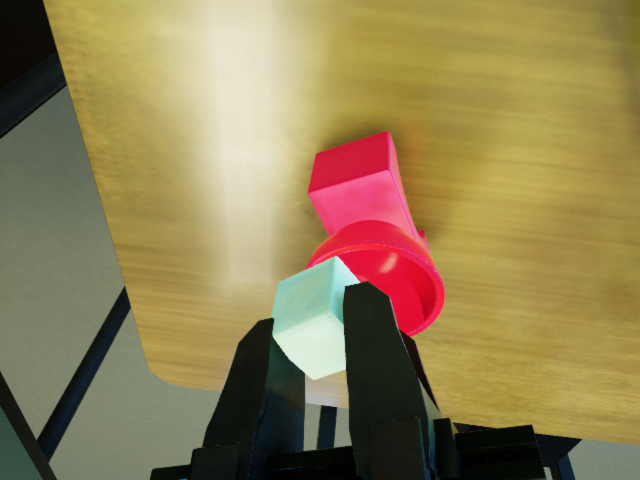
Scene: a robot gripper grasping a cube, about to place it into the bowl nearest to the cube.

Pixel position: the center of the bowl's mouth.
(370, 299)
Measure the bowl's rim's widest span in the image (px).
132 px
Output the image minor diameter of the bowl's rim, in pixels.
89 px
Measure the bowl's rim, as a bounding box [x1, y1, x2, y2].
[305, 250, 437, 340]
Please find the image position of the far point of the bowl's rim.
(365, 339)
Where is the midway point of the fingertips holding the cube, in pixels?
(323, 322)
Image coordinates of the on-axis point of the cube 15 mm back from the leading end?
(324, 327)
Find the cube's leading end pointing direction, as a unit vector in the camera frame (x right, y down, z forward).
[0.09, -0.64, 0.76]
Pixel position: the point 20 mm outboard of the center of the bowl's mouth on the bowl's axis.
(368, 349)
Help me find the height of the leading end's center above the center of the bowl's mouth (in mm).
0.5 mm
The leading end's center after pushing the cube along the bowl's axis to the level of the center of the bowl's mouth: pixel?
(327, 289)
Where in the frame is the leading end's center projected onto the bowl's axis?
(370, 300)
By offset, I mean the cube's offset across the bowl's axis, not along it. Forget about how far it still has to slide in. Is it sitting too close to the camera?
Yes
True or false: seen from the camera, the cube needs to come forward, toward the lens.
False
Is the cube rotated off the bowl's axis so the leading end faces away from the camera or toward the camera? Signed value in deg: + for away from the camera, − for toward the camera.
+1
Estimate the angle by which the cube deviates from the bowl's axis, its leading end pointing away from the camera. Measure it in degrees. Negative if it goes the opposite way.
+1
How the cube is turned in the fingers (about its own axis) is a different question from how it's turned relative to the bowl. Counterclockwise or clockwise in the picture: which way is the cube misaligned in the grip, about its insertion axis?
counterclockwise
